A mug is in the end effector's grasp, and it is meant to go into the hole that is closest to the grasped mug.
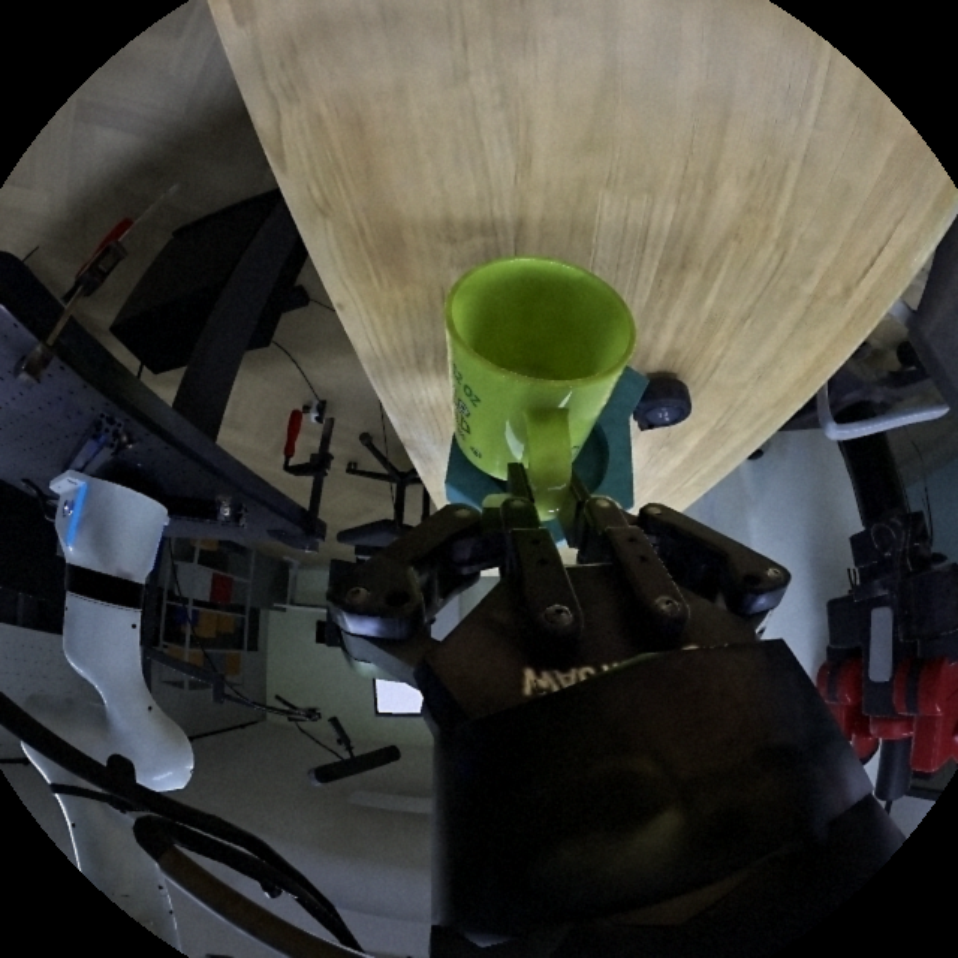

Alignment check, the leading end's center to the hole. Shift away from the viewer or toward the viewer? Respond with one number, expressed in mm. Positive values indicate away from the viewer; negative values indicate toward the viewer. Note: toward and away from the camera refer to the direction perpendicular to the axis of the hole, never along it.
-1
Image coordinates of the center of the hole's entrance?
(546, 444)
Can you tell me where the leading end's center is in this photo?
(519, 422)
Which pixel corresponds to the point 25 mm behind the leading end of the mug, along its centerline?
(524, 399)
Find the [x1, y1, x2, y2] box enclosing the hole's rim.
[479, 390, 609, 508]
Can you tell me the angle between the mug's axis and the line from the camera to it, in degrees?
32.4
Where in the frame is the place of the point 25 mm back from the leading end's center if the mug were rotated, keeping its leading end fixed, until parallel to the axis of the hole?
(525, 400)
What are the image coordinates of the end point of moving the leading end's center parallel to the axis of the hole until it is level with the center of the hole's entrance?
(517, 433)
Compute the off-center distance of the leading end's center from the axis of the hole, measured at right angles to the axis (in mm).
21
